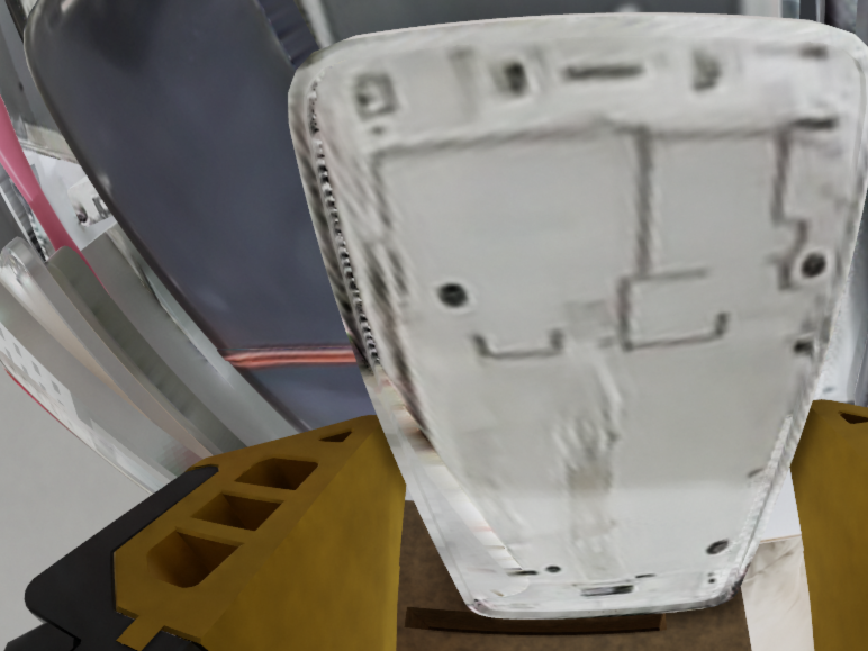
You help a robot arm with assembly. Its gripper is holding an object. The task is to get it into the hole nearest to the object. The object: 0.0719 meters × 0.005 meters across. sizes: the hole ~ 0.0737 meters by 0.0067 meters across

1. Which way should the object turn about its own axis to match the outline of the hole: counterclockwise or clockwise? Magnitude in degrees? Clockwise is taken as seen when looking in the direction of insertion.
clockwise, 1°
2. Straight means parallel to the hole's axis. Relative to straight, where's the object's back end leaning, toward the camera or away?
It's leaning away from the camera.
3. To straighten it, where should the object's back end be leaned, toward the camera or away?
It should be leaned toward the camera.
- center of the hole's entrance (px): x=531, y=624
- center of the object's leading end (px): x=602, y=609
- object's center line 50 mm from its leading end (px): x=600, y=519
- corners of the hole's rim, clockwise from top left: x=407, y=606, x=664, y=608, x=666, y=629, x=404, y=627
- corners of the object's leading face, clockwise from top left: x=488, y=602, x=715, y=591, x=718, y=606, x=487, y=618
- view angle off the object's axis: 22°
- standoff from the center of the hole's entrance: 1 mm
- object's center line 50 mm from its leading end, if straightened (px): x=596, y=540
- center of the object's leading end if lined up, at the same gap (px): x=531, y=623
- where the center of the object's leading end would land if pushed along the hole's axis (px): x=602, y=610
